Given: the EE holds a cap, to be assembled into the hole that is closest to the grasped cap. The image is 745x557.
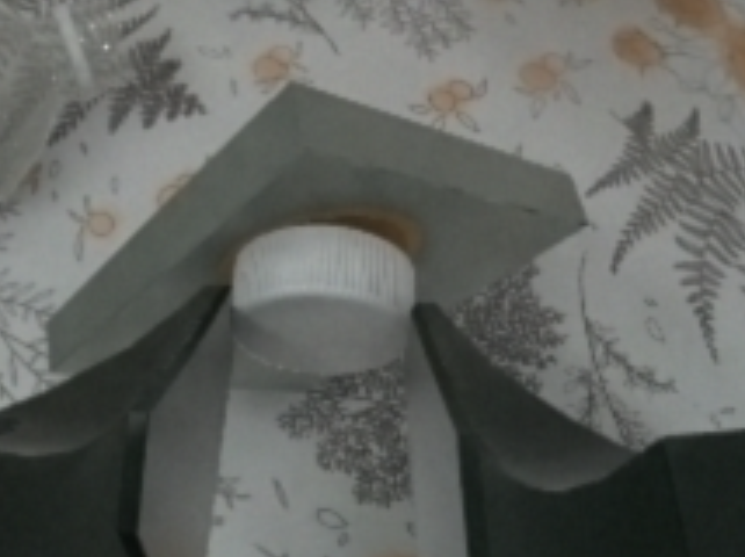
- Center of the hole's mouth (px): [321, 260]
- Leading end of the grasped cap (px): [324, 275]
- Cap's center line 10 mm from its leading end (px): [321, 323]
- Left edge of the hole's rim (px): [235, 277]
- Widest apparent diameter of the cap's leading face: 179 px
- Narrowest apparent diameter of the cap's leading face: 93 px
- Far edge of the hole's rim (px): [328, 293]
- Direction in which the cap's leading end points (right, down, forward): [0.01, -0.75, 0.67]
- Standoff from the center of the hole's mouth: 4.5 mm
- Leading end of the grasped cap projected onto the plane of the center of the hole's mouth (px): [319, 253]
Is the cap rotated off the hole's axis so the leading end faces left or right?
Right
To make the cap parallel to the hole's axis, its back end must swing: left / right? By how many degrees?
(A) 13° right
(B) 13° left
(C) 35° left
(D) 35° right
A
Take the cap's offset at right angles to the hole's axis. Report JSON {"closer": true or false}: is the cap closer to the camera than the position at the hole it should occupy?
{"closer": true}
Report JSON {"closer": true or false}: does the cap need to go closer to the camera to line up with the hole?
{"closer": false}
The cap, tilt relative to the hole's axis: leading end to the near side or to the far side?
Far side
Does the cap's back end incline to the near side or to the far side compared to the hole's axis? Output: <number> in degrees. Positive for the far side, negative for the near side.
-8
